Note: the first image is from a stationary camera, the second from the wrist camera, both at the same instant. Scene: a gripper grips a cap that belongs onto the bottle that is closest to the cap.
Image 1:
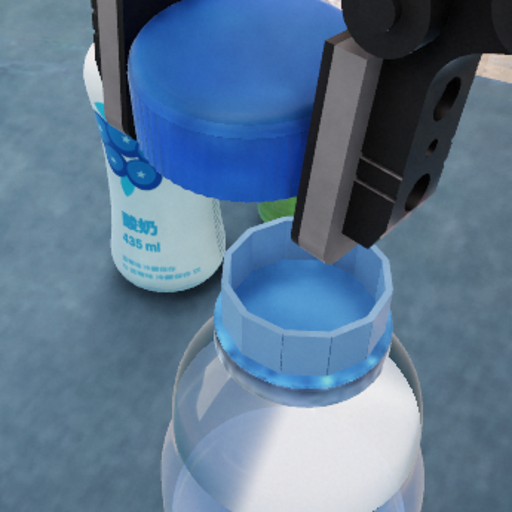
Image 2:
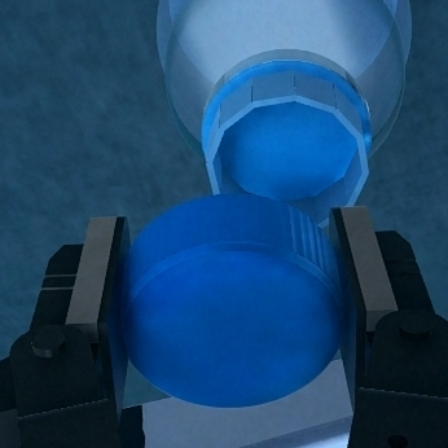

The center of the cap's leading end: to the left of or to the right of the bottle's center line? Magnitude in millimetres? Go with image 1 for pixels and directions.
left, 11.6 mm
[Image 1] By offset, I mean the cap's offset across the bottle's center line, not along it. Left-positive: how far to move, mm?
-11.6 mm
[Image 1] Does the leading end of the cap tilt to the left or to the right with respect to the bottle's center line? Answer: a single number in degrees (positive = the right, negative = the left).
+1
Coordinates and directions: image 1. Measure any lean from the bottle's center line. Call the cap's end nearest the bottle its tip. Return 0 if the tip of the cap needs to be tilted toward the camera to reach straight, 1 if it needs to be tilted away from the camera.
0
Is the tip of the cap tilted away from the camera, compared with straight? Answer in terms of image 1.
Yes
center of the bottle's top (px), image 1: [306, 271]
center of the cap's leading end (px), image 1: [251, 121]
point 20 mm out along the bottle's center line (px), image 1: [313, 193]
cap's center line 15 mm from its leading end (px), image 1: [251, 47]
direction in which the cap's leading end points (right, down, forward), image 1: [0.02, 0.67, 0.74]
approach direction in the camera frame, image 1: [0.00, 0.74, 0.67]
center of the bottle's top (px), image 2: [287, 168]
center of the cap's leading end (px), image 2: [230, 278]
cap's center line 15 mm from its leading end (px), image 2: [233, 335]
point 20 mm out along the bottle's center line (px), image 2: [289, 220]
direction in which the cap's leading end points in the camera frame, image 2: [-0.04, -0.58, 0.81]
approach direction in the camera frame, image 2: [0.02, -0.51, 0.86]
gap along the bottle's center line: 32.5 mm
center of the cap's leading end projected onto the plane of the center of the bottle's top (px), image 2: [234, 186]
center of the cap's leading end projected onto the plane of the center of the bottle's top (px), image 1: [249, 256]
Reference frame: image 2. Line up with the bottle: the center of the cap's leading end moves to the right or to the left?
right
